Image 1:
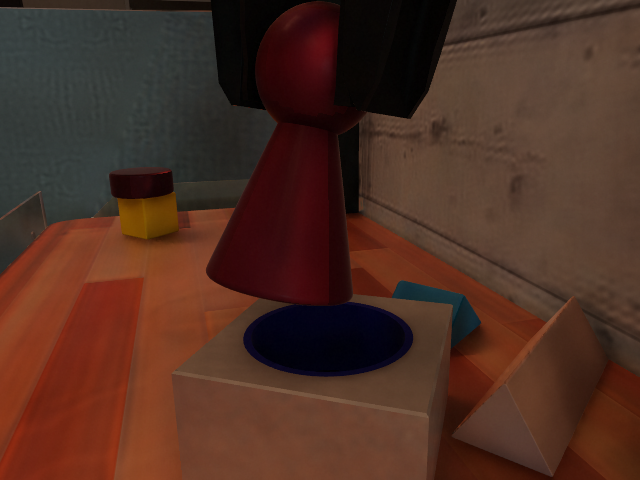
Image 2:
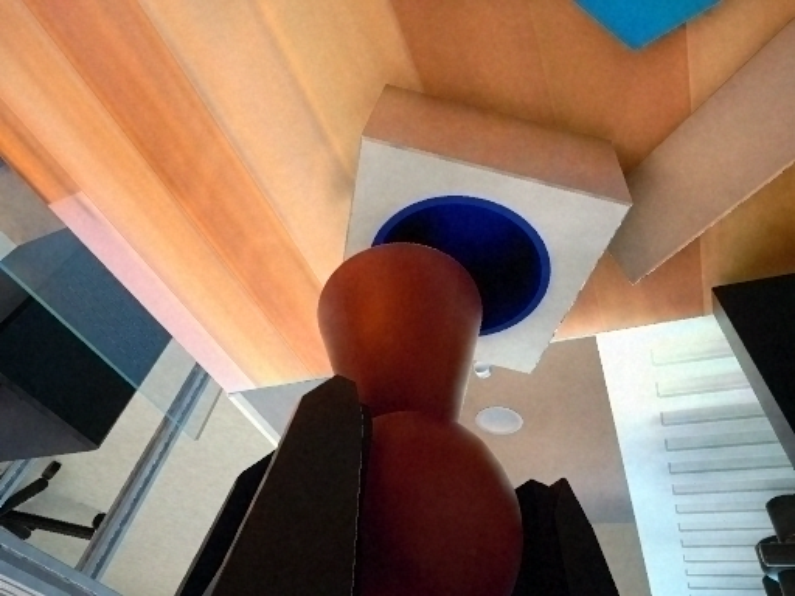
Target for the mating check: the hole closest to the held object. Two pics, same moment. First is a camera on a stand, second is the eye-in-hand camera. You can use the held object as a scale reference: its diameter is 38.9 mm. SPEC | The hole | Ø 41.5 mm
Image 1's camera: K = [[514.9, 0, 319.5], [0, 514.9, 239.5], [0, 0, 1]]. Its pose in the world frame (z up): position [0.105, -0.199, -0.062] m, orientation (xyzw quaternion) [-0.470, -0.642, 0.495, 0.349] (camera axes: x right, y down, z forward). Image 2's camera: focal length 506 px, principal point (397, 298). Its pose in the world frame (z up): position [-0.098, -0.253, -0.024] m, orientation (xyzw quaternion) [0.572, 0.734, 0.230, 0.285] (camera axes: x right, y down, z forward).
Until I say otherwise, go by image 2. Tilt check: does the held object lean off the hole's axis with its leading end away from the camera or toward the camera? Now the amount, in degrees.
away, 11.5°
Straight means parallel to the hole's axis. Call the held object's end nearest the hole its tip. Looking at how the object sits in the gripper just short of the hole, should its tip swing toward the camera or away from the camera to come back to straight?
Its tip should swing 11.5° toward the camera.
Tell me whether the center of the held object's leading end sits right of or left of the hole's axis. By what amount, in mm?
left, 12 mm
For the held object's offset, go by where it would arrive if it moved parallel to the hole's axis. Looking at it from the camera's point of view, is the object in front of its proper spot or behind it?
behind
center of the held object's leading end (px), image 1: (279, 285)
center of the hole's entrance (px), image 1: (327, 332)
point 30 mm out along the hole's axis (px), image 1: (326, 225)
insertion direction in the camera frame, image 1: [0.02, 0.96, 0.27]
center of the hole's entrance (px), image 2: (456, 274)
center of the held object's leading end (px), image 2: (399, 314)
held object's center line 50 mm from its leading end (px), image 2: (410, 492)
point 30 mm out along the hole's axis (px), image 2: (446, 364)
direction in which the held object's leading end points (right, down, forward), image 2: [-0.03, -0.53, 0.85]
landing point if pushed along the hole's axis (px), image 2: (408, 276)
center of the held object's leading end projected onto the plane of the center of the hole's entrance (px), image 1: (281, 334)
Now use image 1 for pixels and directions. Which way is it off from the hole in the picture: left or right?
Left
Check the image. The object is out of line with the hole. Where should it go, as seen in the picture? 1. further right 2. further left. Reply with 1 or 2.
1
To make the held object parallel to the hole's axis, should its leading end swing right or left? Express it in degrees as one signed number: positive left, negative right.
-12.2
